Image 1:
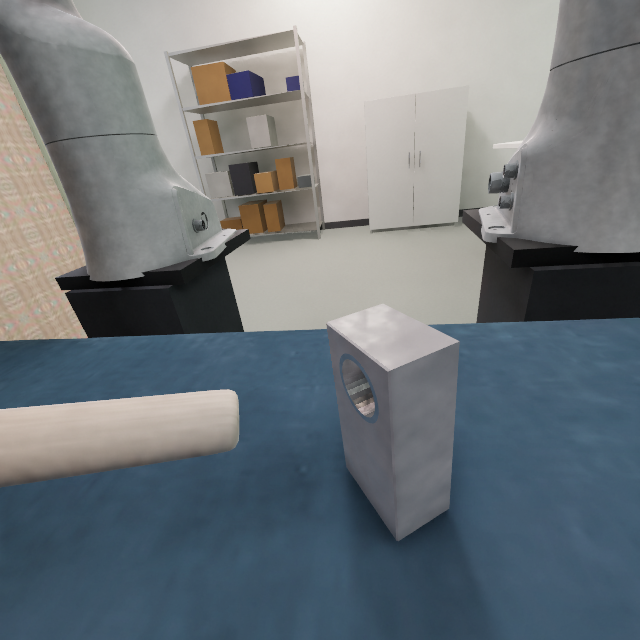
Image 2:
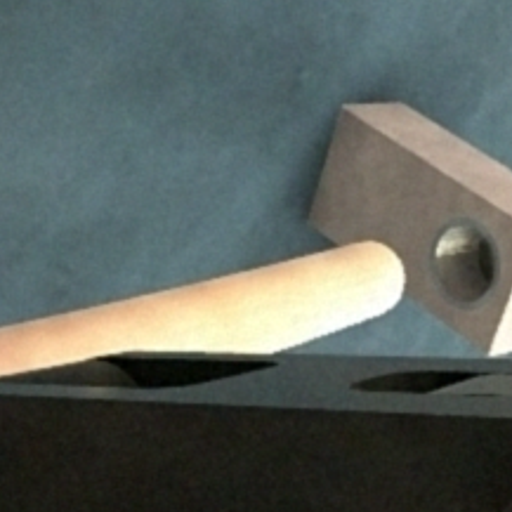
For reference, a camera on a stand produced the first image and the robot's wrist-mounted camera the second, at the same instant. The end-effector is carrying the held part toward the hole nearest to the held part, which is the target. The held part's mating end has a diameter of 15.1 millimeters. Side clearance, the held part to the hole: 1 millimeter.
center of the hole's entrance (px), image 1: (357, 388)
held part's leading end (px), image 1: (238, 418)
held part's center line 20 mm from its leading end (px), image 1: (147, 427)
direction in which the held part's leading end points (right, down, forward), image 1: [0.95, -0.01, 0.32]
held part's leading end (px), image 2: (375, 276)
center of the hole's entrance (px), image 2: (464, 264)
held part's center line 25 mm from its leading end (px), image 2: (314, 292)
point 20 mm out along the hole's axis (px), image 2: (402, 274)
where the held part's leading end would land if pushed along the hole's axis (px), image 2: (479, 259)
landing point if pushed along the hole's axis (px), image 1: (350, 373)
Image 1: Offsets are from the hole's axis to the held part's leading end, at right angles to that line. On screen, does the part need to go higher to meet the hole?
No
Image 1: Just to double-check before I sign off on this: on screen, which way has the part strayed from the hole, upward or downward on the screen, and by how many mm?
Upward, 4 mm
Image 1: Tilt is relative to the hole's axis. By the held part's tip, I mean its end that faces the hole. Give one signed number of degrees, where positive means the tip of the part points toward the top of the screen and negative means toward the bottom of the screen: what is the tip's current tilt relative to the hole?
-16.3
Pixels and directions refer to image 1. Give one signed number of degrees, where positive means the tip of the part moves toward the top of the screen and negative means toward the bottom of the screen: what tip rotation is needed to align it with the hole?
16.3
